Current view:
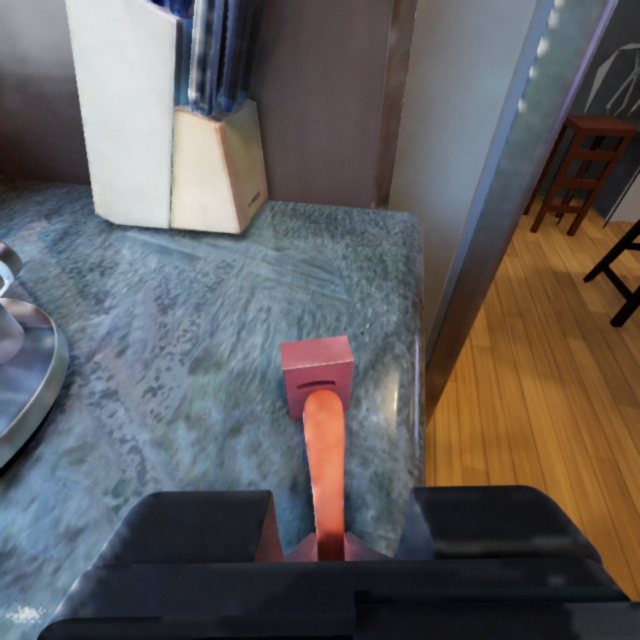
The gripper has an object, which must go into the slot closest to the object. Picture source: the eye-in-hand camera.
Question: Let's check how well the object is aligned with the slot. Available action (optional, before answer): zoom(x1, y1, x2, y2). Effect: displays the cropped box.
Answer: zoom(220, 310, 460, 550)
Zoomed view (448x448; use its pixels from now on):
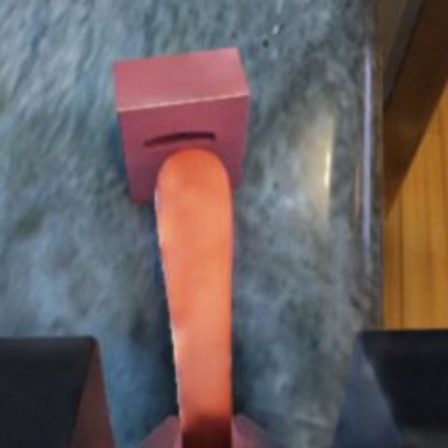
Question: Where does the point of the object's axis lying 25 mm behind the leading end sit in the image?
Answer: (197, 231)
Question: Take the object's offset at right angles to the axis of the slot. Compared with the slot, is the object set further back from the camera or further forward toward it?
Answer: Further back
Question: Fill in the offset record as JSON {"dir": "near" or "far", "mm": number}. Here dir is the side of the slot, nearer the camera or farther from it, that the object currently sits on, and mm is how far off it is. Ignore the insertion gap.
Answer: {"dir": "far", "mm": 6.7}
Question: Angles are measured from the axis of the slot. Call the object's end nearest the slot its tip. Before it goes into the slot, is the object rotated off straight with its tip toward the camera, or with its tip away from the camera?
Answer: It's rotated with its tip toward the camera.
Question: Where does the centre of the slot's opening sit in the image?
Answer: (179, 140)
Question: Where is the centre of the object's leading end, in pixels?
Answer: (191, 151)
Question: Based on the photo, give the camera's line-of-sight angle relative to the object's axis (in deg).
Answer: 62
